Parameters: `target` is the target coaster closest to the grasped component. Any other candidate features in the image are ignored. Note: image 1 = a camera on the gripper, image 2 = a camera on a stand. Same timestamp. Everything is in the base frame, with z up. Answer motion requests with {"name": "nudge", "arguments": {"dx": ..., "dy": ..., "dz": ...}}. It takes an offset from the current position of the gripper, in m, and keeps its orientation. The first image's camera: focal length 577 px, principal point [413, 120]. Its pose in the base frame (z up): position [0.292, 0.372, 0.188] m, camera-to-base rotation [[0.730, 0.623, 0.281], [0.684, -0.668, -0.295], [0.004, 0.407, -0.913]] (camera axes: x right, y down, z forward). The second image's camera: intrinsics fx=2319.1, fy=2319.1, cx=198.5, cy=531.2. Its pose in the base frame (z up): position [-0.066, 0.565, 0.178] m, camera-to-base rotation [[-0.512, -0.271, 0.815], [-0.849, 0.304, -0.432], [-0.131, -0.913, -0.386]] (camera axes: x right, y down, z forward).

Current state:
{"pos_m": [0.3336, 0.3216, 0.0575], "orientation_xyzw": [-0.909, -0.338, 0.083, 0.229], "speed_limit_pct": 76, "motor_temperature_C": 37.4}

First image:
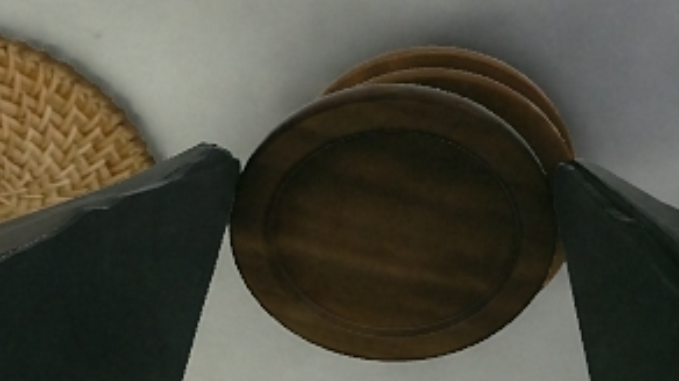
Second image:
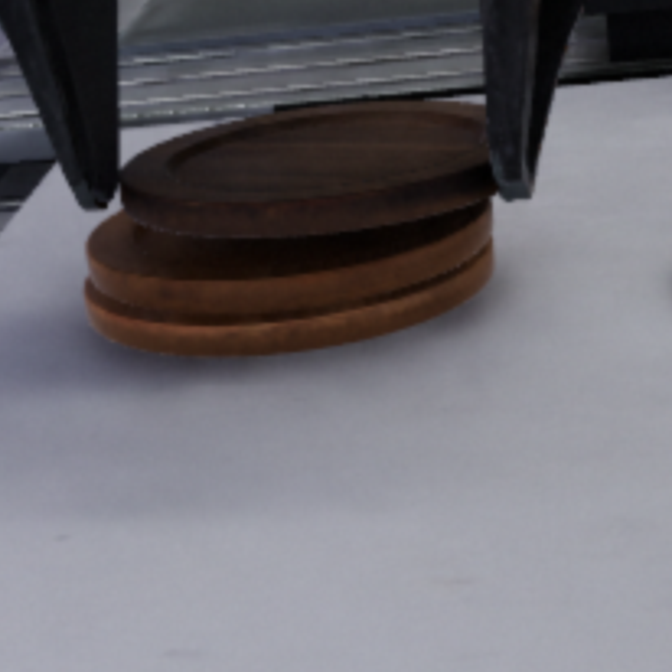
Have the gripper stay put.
{"name": "nudge", "arguments": {"dx": 0.0000, "dy": 0.0000, "dz": 0.0000}}
